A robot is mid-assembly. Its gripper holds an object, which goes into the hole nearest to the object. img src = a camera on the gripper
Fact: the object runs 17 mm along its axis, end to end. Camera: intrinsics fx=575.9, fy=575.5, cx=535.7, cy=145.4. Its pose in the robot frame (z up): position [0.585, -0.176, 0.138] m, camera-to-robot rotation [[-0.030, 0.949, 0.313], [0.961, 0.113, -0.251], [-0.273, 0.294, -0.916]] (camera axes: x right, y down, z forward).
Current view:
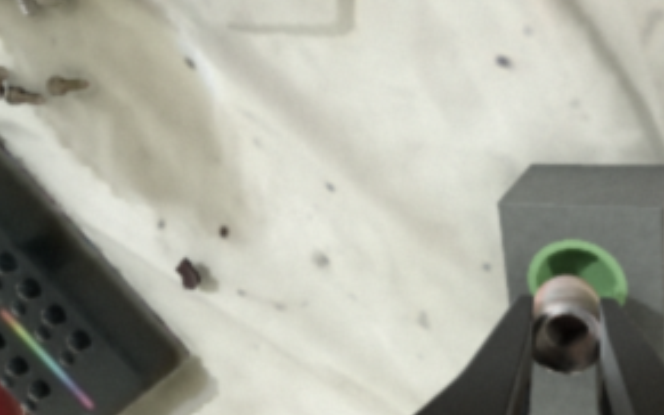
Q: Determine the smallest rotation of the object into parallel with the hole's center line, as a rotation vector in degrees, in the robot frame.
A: [13, 14, 0]

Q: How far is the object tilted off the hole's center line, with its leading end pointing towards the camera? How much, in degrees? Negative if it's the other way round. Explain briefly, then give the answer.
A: Leading end at (566, 307)
10 mm back along its center line: (567, 325)
If it were straight, that would be at (554, 336)
The difference has a component of 12.8 px nearer to the camera
At about 4.31 px/mm, that's 12.8 / 4.31 = 3.0 mm
Its rear end leans asin(3.0 / 10) = 17° that way, so its leading end points further from the camera
Final answer: -17

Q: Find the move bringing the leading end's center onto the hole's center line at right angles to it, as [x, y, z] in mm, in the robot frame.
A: [0.2, 0.0, 0.0]

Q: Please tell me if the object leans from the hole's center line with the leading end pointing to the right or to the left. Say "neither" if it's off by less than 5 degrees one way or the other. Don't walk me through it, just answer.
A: left

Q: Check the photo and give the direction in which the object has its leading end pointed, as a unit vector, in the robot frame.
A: [0.25, -0.22, -0.94]

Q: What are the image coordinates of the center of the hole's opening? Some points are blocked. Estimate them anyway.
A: (576, 284)

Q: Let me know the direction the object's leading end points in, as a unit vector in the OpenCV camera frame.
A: [0.04, -0.07, 1.00]

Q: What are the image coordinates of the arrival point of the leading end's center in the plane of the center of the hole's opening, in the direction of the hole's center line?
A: (576, 283)
